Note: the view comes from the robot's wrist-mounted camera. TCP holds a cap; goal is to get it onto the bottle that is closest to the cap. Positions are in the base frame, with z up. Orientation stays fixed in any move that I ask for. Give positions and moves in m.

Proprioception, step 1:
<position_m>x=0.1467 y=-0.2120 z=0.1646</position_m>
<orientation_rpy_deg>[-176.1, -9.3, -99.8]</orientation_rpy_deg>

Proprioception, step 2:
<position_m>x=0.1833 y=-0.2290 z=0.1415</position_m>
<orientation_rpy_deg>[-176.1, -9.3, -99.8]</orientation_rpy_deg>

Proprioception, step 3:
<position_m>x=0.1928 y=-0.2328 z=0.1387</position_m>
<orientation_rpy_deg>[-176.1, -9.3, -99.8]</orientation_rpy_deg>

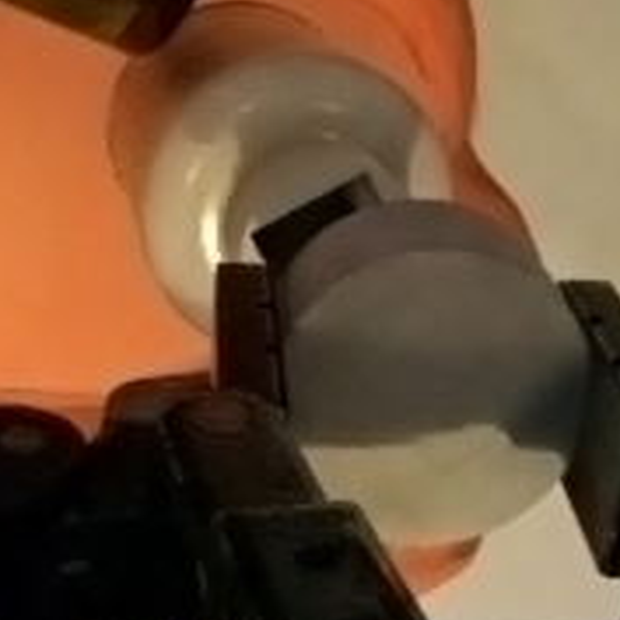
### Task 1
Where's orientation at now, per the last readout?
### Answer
[-176.1, -9.3, -99.8]

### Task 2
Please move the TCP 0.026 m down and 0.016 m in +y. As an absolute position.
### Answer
x=0.1928 y=-0.2168 z=0.1127

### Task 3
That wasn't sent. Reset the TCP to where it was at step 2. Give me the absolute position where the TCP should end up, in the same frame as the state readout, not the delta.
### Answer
x=0.1833 y=-0.2290 z=0.1415
